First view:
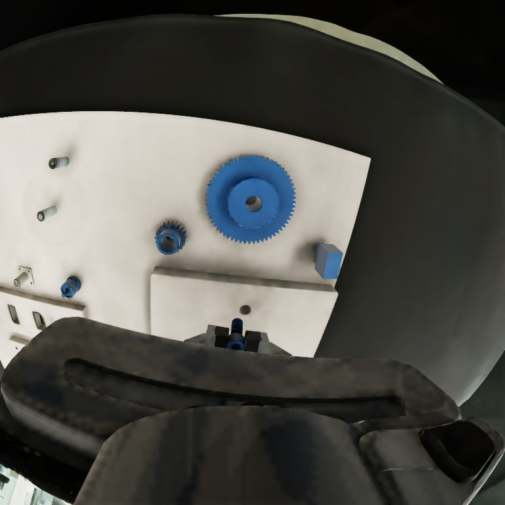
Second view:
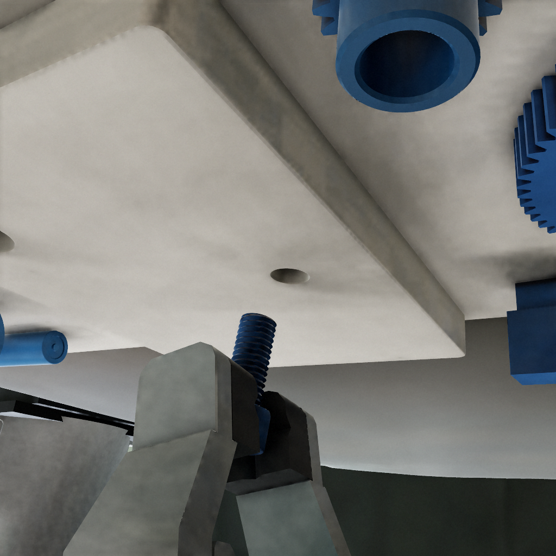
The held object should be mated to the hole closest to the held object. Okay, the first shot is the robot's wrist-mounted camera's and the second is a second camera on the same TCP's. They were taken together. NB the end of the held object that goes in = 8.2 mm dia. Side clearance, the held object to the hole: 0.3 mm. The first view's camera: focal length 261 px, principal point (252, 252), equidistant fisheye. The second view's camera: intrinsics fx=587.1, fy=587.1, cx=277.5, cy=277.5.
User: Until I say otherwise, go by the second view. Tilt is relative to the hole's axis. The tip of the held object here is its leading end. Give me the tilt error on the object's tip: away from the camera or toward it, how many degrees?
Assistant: Away from the camera, 6°
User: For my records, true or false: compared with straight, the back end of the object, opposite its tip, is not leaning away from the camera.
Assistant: True
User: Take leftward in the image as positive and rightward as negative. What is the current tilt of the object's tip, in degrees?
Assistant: -5°
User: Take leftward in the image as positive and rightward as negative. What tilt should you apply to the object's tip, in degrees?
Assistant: 5°
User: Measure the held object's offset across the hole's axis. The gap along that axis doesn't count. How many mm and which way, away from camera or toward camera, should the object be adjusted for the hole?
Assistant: 4.5 mm away from the camera.
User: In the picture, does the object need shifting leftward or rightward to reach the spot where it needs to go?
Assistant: It needs shifting rightward.
